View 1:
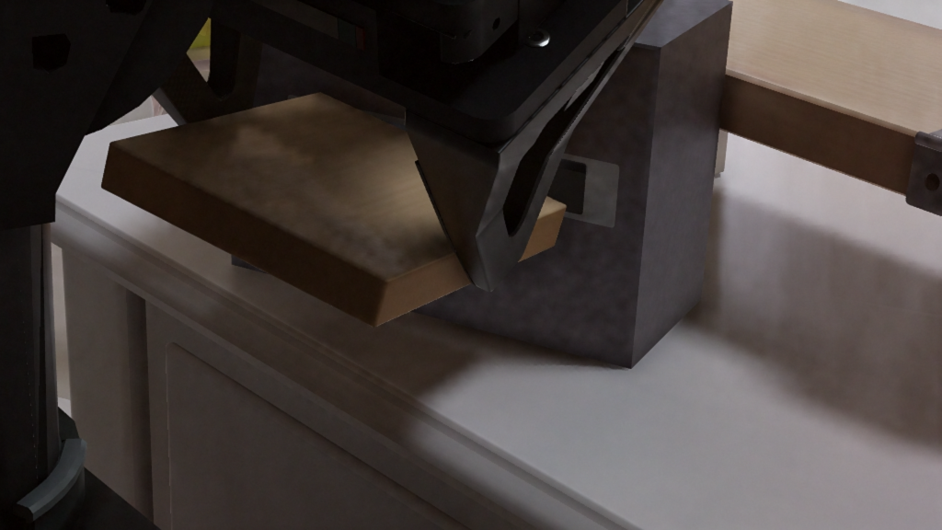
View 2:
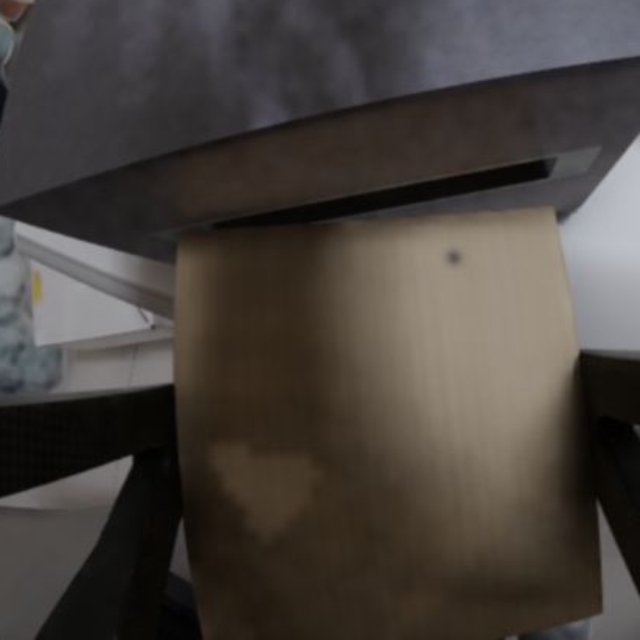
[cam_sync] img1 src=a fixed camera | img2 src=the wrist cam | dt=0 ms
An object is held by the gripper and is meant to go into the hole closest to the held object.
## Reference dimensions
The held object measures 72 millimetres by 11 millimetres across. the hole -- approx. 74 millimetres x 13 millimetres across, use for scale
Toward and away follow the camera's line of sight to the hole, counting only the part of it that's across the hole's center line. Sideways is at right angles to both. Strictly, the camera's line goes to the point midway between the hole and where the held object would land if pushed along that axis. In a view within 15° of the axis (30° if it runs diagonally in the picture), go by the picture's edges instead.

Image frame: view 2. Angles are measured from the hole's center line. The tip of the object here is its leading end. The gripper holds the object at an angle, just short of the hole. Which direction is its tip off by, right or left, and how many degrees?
Right, 4 degrees

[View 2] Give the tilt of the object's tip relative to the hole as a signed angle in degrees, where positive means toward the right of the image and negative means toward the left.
+4°

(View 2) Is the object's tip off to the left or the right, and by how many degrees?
The right, 4°

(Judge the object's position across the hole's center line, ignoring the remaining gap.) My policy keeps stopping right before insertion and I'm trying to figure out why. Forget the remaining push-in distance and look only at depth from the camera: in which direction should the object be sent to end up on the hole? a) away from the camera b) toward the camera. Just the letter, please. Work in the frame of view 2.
b

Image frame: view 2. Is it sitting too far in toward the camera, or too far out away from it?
Too far out away from it

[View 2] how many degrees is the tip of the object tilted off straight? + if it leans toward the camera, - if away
-6°

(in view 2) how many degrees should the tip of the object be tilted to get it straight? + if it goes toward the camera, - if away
+6°

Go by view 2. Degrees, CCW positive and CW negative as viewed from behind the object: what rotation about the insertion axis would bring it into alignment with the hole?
11°

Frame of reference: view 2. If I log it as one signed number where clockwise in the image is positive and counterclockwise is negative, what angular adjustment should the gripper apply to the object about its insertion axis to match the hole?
-11°

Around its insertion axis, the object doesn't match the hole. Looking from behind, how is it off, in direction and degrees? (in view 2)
Clockwise by 11°
